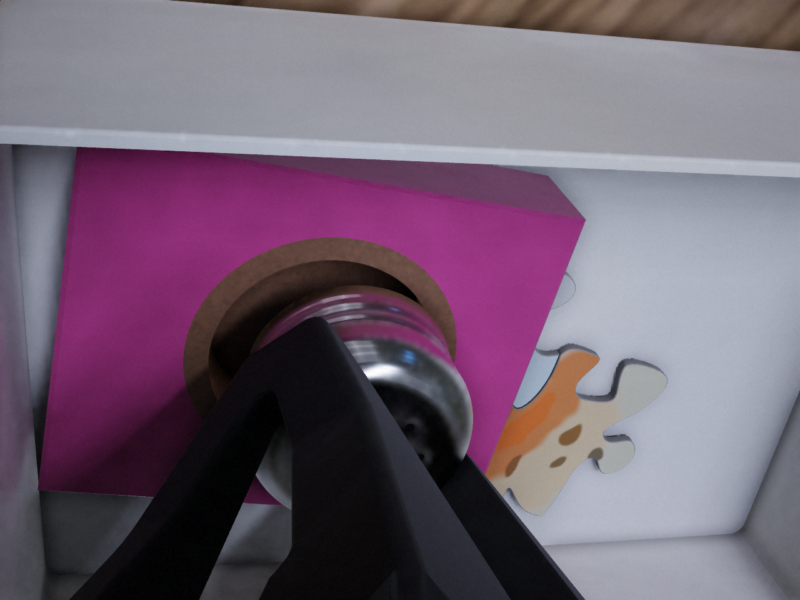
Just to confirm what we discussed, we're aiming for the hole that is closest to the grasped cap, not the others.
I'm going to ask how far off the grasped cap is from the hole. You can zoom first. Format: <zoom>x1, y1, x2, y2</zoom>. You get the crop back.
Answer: <zoom>160, 160, 580, 580</zoom>
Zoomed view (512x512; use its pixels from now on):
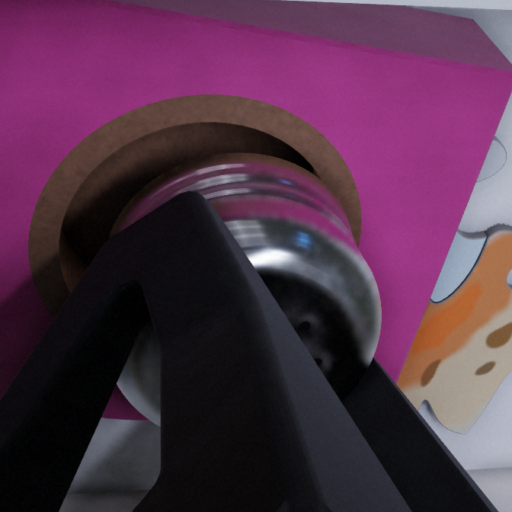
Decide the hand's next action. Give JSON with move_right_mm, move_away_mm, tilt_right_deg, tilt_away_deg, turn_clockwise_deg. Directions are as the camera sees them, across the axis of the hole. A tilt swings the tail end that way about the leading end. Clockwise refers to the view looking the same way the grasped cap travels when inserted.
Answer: {"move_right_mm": -3.5, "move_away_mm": -2.5, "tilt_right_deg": 2, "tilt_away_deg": -1, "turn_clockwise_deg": 0}
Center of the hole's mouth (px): (199, 244)
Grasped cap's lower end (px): (230, 258)
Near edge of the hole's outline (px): (168, 127)
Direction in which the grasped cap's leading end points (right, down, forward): [-0.17, -0.52, 0.83]
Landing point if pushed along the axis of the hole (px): (228, 252)
